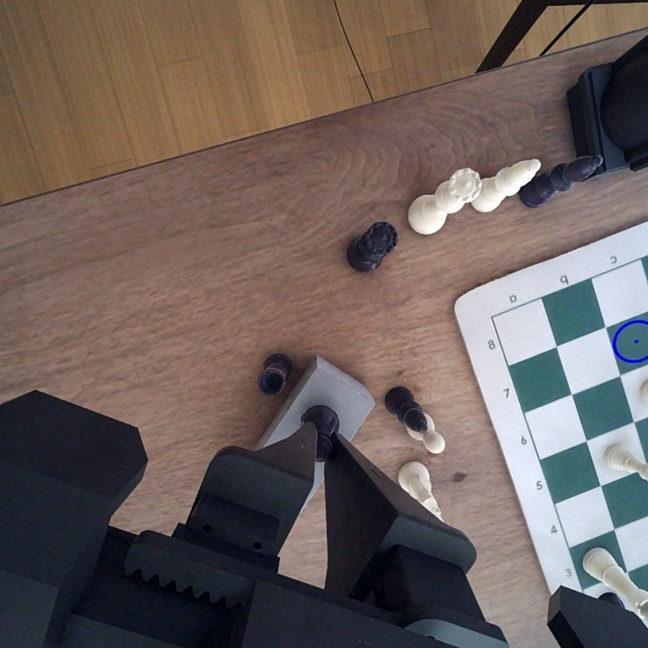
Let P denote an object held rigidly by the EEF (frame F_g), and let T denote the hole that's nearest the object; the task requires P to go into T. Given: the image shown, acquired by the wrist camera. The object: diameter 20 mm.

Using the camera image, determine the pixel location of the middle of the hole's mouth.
(319, 424)

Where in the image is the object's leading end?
(319, 419)

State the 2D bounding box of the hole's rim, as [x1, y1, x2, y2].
[299, 405, 339, 443]

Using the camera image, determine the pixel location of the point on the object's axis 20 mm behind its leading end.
(320, 441)

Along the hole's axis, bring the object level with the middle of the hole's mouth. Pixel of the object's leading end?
(319, 417)

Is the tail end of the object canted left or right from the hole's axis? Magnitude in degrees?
1.3 deg left

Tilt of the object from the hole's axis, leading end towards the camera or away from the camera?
Towards

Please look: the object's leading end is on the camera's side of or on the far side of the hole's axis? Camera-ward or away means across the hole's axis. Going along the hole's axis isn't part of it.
Camera's side

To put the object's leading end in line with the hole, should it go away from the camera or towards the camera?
Away
